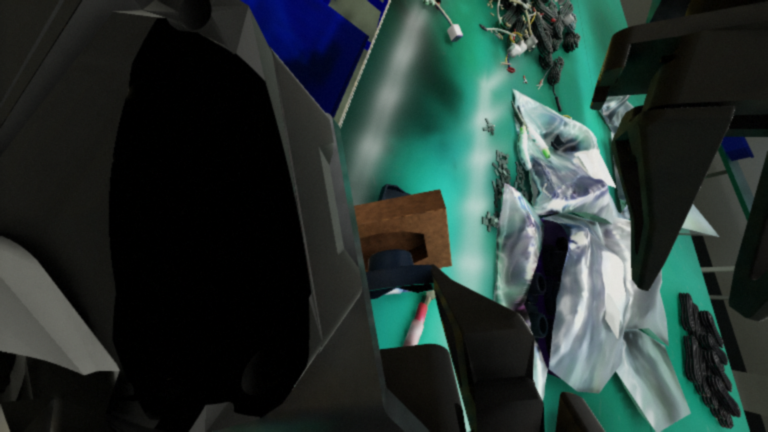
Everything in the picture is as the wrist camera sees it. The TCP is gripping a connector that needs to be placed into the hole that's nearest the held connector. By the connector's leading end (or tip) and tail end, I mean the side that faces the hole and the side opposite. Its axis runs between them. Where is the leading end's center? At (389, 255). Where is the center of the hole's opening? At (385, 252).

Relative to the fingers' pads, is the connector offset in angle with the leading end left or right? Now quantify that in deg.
Right, 1 degree
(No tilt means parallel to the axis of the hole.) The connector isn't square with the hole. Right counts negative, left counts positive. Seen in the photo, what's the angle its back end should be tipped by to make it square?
6°
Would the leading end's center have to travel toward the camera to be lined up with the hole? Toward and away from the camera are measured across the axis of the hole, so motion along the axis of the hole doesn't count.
No
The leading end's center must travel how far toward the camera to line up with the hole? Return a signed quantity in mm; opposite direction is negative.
-4.4
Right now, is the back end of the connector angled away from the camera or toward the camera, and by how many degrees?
Away from the camera, 23 degrees
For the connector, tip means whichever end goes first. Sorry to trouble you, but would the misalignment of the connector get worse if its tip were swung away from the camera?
No
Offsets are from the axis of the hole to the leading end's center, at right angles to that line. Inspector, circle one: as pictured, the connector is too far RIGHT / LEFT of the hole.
Right
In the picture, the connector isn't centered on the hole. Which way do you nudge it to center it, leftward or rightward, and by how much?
Leftward, 2.7 mm
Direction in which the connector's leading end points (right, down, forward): [-0.09, -0.87, 0.48]
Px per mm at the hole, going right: 1.4
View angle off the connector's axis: 71 degrees
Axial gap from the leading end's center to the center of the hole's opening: 7.0 mm
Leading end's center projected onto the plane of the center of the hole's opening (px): (389, 247)
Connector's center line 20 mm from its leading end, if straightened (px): (389, 281)
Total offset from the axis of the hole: 5.1 mm
